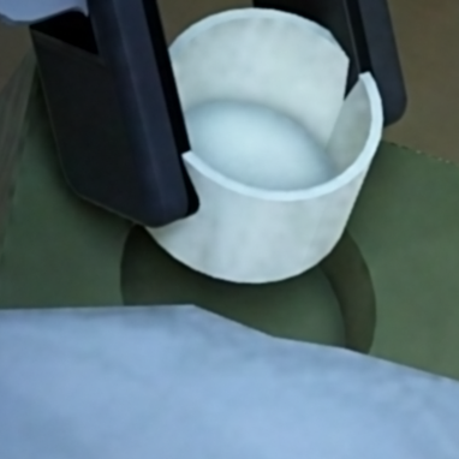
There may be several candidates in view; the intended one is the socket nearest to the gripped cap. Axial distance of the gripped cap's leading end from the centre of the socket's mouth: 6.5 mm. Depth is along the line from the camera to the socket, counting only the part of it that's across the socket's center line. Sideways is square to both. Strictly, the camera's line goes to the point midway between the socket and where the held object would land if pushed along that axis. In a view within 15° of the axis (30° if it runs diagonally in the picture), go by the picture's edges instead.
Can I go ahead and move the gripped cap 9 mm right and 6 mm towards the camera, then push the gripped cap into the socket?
Not yet. Tilt the gripped cap's back end 11.4 deg right, pivoting on its leading end. Then make that move, and push it straight in.
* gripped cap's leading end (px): (238, 191)
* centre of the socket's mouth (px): (249, 293)
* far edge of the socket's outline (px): (324, 205)
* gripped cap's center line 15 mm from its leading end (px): (263, 120)
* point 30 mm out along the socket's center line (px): (341, 189)
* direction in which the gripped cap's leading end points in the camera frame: [-0.26, 0.51, 0.82]
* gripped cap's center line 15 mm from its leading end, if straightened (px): (283, 138)
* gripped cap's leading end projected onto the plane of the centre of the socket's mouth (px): (219, 214)
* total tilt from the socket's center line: 11.4 deg
